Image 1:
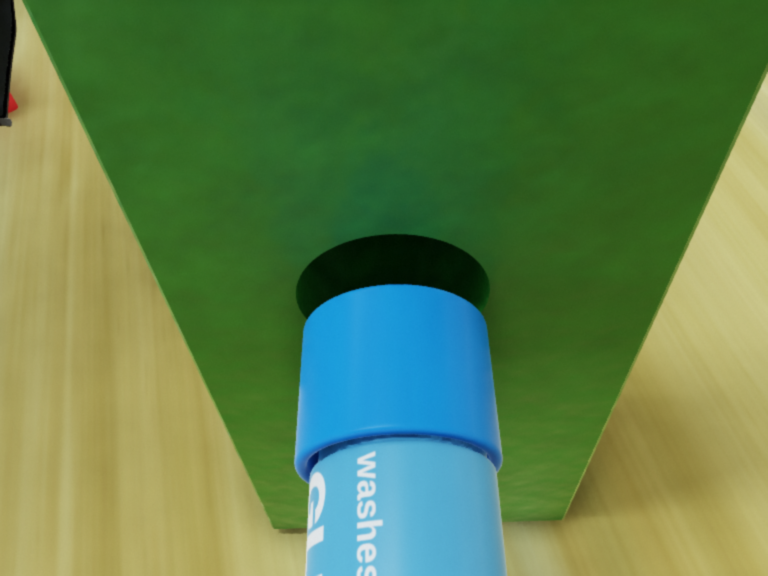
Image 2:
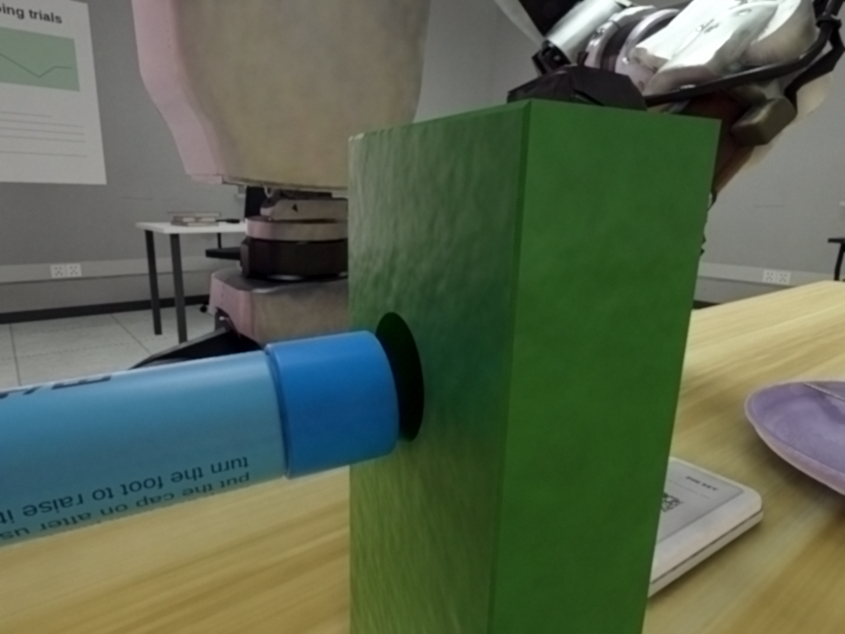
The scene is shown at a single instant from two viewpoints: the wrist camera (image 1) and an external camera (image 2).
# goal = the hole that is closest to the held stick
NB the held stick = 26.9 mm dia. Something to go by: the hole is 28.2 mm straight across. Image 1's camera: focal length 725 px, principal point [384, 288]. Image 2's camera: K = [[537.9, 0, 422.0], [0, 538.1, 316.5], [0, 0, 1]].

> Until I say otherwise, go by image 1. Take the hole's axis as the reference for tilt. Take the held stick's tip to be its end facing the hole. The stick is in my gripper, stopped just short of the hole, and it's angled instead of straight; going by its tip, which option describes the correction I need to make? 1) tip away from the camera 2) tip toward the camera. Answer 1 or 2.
1

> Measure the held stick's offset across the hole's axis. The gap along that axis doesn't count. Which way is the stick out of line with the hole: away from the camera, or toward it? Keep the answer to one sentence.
It is out of line away from the camera.
